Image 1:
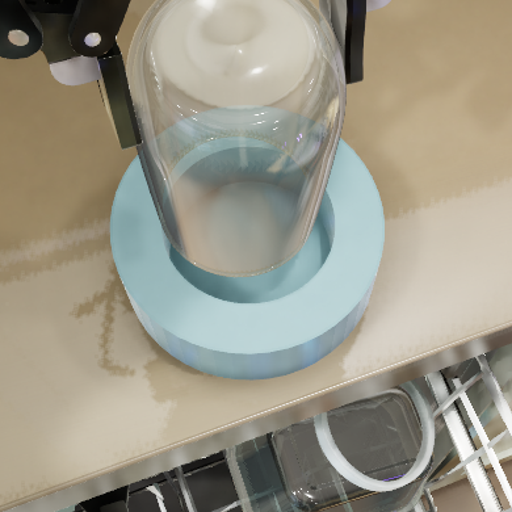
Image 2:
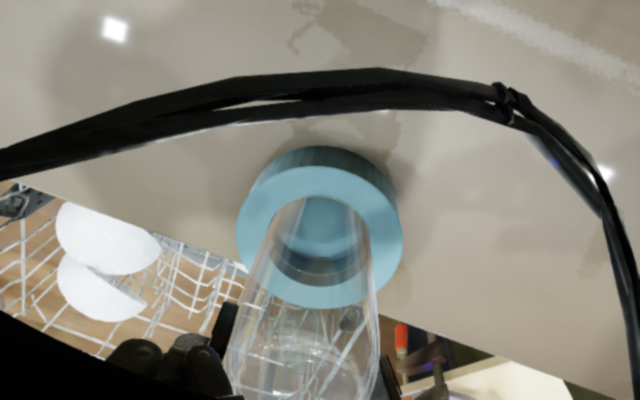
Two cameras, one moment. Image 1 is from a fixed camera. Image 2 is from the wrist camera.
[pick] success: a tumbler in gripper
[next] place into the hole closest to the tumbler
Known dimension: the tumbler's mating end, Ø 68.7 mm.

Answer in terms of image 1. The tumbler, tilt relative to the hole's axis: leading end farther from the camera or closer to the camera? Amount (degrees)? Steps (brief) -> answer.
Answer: Leading end at (238, 204)
50 mm back along its center line: (237, 147)
If it were straight, that would be at (233, 143)
The difference has a component of 4.7 px closer to the camera
At about 2.41 px/mm, that's 4.7 / 2.41 = 2.0 mm
Its tail end leans asin(2.0 / 50) = 2° that way, so its leading end points farther from the camera
Answer: 2 degrees farther

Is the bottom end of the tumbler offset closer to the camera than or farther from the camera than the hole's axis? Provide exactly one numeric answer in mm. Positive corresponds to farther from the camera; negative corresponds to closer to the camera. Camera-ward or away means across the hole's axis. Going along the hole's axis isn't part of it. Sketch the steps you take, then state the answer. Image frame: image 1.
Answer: Image 1: leading end at (238, 204), hole at (249, 222)
Image 2: leading end at (319, 237), hole at (317, 244)
Let g be the gap along the axis, d the offset away from image 1's camera, and s the offset to the right in image 1
s ≈ -4.0 mm
In image 1 it looks 7.9 mm out along the axis: 0.43 g + 0.9 d + 0.01 s = 7.9
In image 2 it looks -4.9 mm out along the axis: 0.55 g - 0.73 d + 0.41 s = -4.9
Solving: g = 3.5 mm, d = 7.1 mm
Answer: 7.1

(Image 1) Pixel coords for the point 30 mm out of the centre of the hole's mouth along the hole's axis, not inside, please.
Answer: (247, 189)

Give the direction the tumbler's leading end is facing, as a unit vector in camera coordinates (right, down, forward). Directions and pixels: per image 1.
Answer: [-0.12, 0.30, 0.95]

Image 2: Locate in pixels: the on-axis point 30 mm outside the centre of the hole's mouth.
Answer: (313, 271)

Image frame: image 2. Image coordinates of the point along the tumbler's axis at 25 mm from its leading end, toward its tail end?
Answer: (315, 260)

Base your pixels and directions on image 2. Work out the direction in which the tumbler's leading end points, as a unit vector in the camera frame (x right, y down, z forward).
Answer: [0.08, -0.49, 0.87]

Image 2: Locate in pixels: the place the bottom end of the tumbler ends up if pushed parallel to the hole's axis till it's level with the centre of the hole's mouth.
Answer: (319, 234)

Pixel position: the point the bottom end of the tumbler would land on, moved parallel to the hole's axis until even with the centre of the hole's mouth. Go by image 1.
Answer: (238, 207)

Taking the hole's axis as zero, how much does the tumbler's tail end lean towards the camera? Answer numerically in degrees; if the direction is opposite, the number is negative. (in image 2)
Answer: -3

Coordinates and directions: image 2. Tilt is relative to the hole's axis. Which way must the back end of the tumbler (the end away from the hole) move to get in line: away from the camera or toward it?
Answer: Toward it
